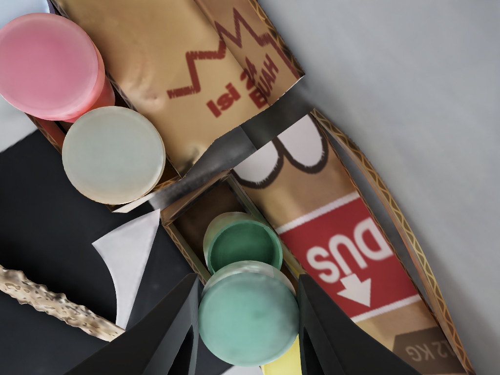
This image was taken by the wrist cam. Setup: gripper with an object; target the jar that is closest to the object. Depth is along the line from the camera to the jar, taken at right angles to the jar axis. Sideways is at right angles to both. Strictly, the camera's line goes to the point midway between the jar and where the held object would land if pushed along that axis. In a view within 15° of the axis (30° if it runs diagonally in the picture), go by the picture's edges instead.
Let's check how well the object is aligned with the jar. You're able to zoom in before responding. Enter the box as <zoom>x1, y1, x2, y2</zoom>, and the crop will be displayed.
<zoom>120, 135, 360, 375</zoom>
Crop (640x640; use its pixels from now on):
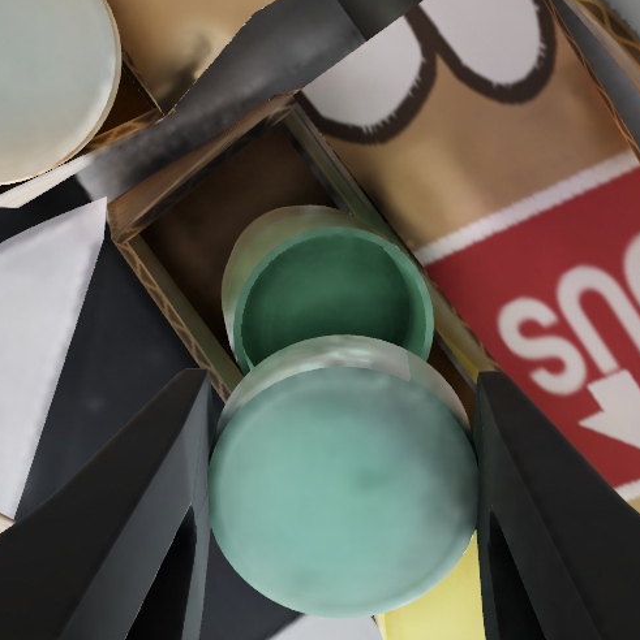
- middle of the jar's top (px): [335, 327]
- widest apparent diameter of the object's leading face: 260 px
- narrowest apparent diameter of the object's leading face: 239 px
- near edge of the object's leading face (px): [278, 349]
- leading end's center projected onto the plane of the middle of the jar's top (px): [334, 437]
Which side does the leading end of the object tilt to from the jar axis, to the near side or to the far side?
near side
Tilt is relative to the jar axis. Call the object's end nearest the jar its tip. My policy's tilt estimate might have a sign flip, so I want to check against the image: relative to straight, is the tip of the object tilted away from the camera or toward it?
The tip is tilted toward the camera.
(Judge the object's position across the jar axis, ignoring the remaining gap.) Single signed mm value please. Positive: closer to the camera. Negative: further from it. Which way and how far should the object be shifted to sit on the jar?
11.9
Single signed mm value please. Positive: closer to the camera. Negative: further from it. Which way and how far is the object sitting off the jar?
-11.9
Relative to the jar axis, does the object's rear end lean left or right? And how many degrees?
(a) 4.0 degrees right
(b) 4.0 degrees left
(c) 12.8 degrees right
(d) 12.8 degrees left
d
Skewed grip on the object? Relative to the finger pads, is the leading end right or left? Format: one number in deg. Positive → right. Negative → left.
-0.5
